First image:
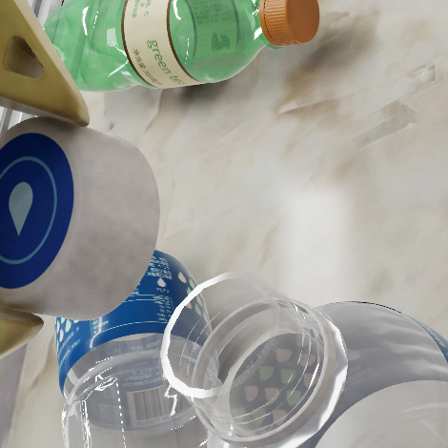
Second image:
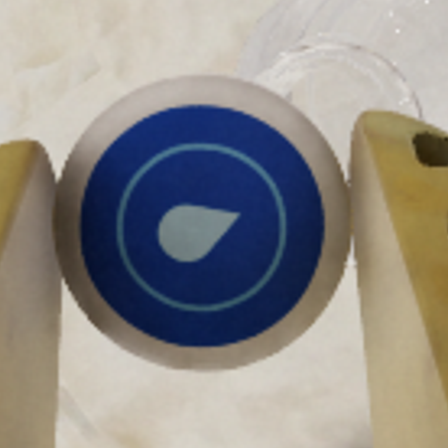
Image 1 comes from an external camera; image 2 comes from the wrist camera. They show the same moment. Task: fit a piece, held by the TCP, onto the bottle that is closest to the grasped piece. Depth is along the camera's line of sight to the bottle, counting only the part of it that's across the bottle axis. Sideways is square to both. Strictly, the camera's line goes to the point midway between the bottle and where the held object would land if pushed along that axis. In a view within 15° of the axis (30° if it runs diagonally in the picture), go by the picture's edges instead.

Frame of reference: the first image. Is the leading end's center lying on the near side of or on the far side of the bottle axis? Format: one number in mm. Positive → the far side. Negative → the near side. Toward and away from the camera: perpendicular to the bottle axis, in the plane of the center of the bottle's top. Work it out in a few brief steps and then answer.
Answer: The first image: leading end at (90, 226), bottle at (218, 332)
The second image: leading end at (206, 208), bottle at (303, 149)
Let g be the gap along the axis, d the offset away from the first image's camera, and s the offset downward in the first image
s ≈ 0.6 mm
In the first image it looks 26.9 mm out along the axis: 0.7 g + 0.71 d = 26.9
In the second image it looks 1.7 mm across the axis (down is positive): 0.77 d + 0.63 s = 1.7
Solving: g = 36.7 mm, d = 1.7 mm
So: 1.7
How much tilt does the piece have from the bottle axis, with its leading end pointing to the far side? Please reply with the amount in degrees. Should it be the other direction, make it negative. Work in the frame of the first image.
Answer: 10
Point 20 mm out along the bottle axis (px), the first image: (156, 278)
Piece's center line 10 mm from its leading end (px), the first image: (45, 215)
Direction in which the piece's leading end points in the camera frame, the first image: [0.68, 0.21, 0.71]
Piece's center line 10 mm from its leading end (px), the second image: (203, 221)
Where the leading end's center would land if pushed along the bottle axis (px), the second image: (304, 160)
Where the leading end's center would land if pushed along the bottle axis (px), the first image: (211, 330)
